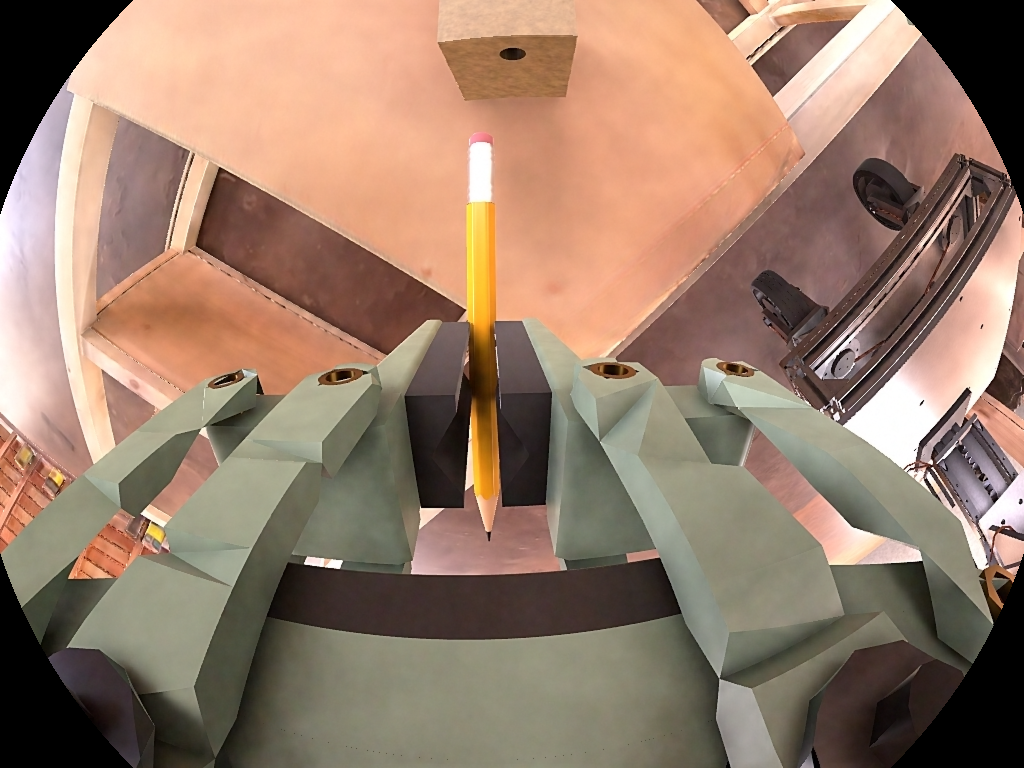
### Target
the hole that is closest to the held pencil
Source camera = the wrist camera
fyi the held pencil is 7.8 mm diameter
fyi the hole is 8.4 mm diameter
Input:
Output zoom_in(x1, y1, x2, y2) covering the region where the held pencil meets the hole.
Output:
zoom_in(320, 0, 590, 270)
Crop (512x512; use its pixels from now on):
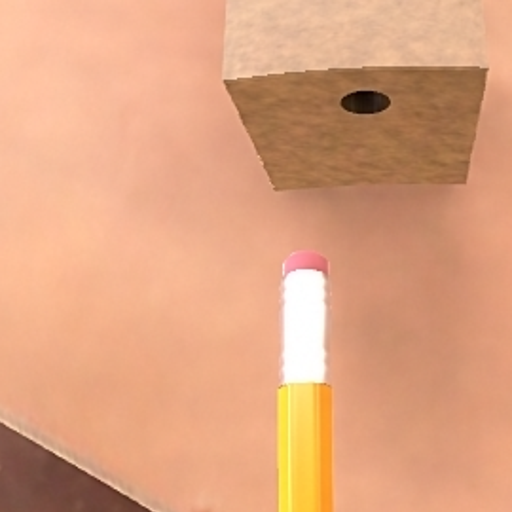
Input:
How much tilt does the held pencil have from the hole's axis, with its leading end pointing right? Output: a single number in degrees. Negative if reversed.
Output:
+1
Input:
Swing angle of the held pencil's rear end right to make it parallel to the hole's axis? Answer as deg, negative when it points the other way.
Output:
+1
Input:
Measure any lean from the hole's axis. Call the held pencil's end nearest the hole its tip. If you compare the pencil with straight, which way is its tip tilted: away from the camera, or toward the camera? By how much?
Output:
Away from the camera, 7 degrees
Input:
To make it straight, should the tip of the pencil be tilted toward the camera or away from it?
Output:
The tip should be tilted 7° toward the camera.
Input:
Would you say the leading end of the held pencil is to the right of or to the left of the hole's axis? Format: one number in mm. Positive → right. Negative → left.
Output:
-9.7
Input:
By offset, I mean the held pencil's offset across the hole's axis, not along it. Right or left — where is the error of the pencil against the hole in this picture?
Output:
Left
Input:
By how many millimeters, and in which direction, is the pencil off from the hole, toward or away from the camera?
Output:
5.9 mm toward the camera
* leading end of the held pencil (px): (306, 257)
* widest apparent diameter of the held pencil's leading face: 45 px
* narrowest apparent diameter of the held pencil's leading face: 19 px
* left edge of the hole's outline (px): (340, 102)
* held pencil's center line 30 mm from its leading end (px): (305, 441)
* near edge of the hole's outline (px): (366, 90)
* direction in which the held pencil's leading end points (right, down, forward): [-0.01, -0.98, -0.20]
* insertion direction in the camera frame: [-0.02, -0.95, -0.31]
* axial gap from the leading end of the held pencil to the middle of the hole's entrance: 32.9 mm
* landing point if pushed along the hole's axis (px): (305, 86)
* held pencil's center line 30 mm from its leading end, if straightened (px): (309, 444)
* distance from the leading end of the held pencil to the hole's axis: 11.4 mm
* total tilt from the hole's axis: 7°
